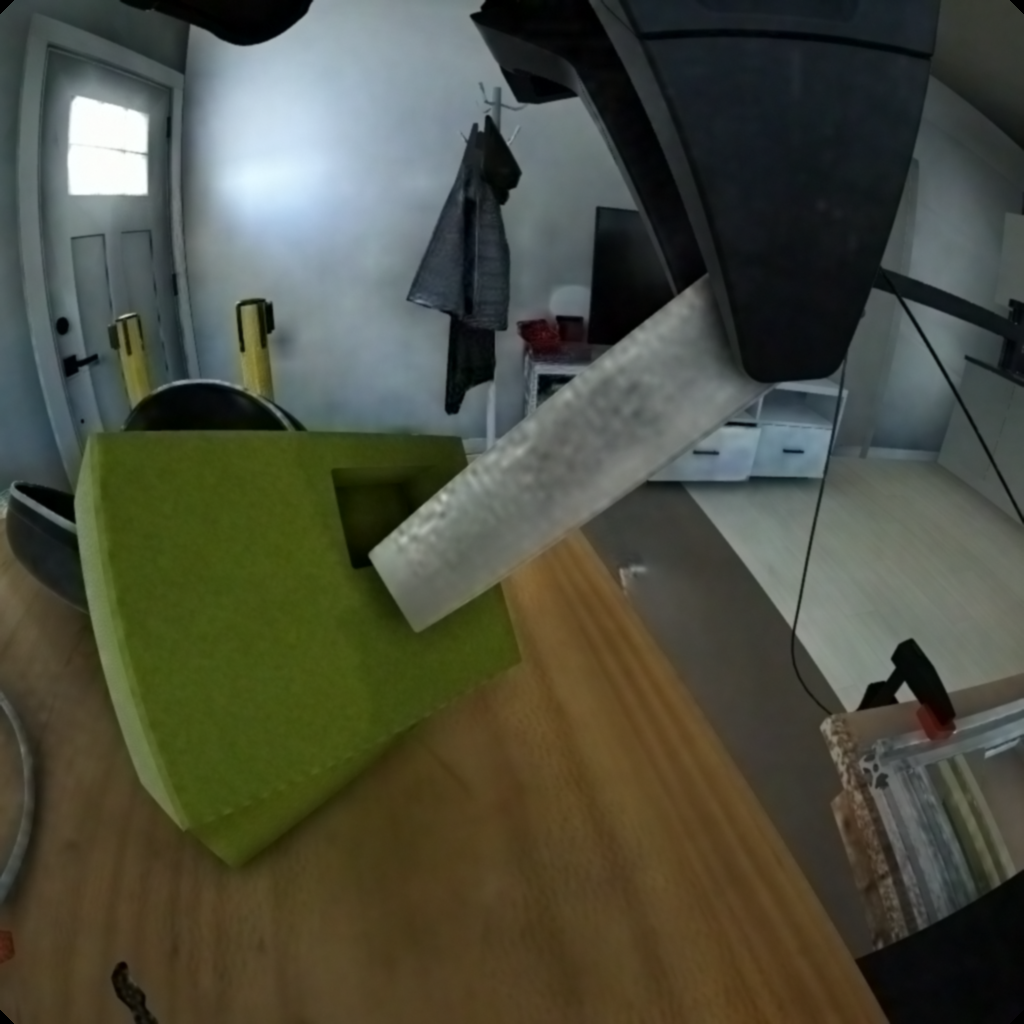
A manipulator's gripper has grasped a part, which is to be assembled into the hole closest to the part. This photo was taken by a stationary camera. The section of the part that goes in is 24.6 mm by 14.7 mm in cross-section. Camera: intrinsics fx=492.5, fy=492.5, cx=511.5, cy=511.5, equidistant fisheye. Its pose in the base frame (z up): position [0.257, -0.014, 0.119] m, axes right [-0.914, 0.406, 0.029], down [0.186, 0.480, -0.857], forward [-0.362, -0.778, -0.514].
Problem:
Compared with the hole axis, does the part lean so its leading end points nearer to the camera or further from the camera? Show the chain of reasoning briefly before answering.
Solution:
If it were straight, the part would be seen about 45° from end-on
It's seen about 53° from end-on
Its back end leans 53 - 45 = 8° further from the camera, so its leading end points nearer to the camera
Answer: nearer
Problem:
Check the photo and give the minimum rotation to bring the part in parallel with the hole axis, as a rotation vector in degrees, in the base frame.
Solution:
[-14, -4, -11]
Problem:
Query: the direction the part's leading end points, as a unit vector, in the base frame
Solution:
[0.61, -0.36, -0.70]
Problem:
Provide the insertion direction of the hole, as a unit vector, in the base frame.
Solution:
[0.56, -0.63, -0.54]
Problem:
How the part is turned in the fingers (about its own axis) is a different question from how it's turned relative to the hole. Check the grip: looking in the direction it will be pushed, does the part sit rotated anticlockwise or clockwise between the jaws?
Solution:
It sits rotated clockwise between the jaws.
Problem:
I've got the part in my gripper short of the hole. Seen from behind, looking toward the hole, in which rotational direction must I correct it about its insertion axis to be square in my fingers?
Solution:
Counter-clockwise
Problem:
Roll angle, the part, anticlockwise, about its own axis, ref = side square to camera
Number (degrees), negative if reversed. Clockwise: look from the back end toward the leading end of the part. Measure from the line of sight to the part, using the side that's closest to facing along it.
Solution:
-7
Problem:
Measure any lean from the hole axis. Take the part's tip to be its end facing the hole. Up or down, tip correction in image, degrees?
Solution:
Up 16°
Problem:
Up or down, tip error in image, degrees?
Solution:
Down 16°
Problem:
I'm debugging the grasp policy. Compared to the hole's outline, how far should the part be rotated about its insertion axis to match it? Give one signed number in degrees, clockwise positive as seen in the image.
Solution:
7°
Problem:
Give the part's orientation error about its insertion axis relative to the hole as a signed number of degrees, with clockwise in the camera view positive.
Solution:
-7°
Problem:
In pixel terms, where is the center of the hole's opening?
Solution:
[400, 511]
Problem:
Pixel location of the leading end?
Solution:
[432, 574]
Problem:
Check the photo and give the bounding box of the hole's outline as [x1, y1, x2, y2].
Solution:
[329, 465, 460, 569]
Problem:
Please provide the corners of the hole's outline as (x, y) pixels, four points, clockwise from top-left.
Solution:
[329, 468], [438, 465], [460, 546], [352, 569]
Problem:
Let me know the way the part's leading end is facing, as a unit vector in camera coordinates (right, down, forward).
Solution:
[-0.73, 0.54, 0.42]
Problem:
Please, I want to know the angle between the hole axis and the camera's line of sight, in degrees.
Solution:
44 deg
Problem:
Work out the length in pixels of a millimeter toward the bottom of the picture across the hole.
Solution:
5.5
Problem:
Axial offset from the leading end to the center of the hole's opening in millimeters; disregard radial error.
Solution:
4.2 mm
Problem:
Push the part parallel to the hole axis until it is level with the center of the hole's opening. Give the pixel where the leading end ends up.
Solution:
[416, 578]
